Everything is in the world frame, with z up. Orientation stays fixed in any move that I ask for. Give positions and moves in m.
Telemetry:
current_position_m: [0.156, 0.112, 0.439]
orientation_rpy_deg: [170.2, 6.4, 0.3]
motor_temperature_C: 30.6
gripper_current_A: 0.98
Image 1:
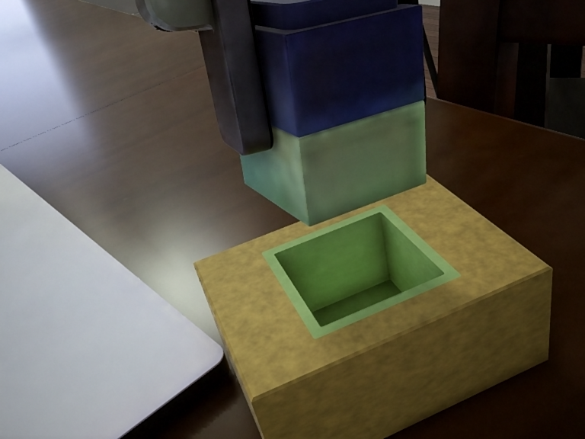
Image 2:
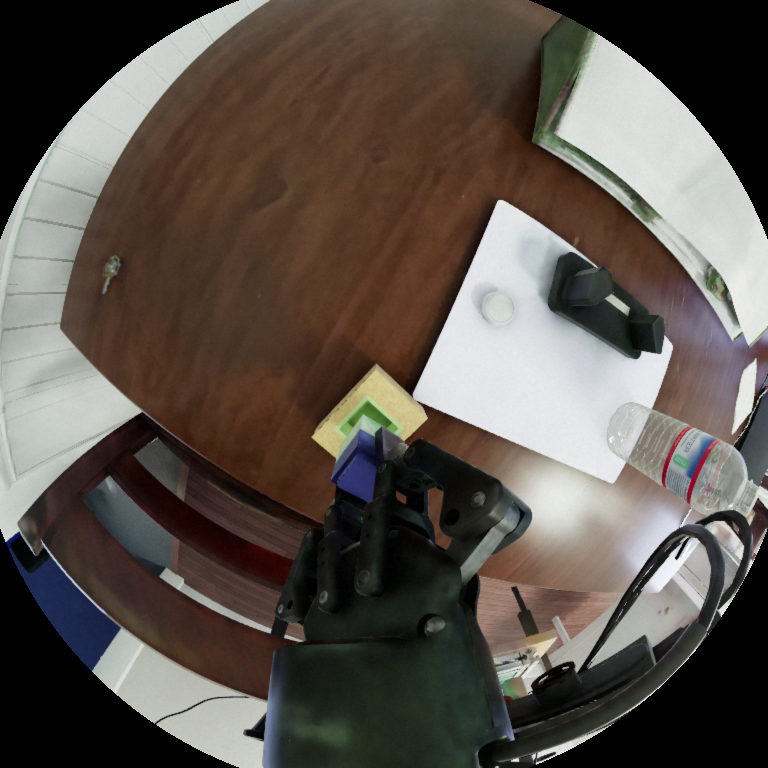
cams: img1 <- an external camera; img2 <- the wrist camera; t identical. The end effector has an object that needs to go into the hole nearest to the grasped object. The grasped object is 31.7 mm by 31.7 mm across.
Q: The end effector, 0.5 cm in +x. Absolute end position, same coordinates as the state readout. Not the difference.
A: [0.161, 0.112, 0.439]
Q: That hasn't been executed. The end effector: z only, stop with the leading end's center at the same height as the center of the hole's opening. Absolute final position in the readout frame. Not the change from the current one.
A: [0.156, 0.112, 0.415]
